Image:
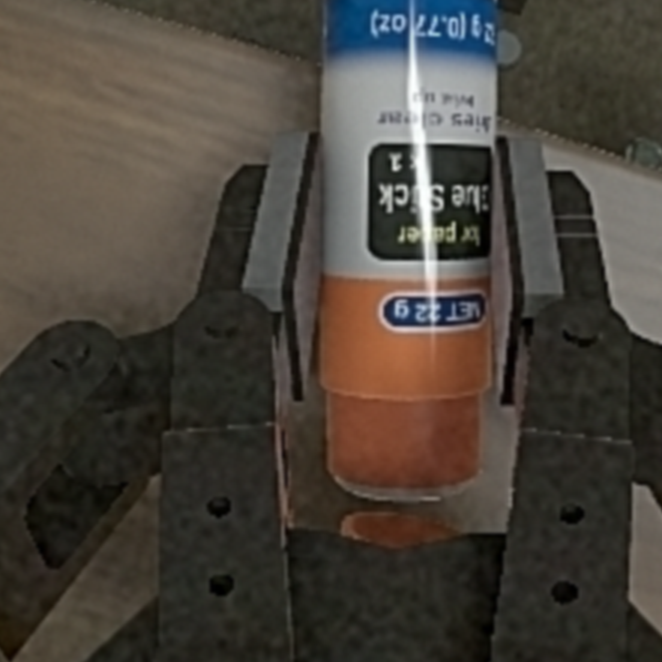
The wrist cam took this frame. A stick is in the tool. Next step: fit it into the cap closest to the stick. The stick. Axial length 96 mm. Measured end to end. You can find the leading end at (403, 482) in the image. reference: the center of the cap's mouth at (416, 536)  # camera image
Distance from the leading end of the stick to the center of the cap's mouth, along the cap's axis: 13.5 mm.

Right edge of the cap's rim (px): (484, 550)
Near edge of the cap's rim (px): (413, 555)
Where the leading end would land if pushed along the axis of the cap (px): (386, 558)
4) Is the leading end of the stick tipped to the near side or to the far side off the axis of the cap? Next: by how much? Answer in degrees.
Far side, 4°
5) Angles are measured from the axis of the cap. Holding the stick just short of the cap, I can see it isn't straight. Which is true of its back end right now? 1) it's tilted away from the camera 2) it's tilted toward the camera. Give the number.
2
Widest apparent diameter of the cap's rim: 137 px
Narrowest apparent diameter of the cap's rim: 37 px
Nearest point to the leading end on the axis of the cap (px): (432, 466)
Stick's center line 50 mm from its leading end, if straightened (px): (470, 182)
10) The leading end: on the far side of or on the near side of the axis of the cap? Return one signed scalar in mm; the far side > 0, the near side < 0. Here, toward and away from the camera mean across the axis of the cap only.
-17.2
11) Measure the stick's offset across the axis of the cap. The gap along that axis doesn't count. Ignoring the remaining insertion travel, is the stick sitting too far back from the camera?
No.
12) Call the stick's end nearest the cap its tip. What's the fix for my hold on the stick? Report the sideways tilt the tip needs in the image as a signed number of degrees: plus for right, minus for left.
-11°
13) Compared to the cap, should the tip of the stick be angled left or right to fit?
Left.
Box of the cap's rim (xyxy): [349, 513, 483, 560]
